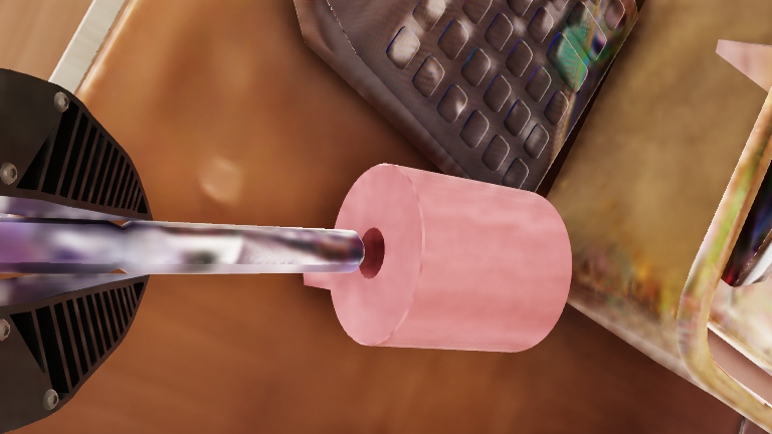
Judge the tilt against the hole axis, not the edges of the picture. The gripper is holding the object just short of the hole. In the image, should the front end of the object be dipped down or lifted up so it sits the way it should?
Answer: down

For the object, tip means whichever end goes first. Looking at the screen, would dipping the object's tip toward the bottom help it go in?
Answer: Yes

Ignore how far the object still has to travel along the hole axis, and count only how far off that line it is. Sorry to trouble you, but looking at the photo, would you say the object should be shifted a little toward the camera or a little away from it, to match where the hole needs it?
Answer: toward

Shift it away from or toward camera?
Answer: Toward
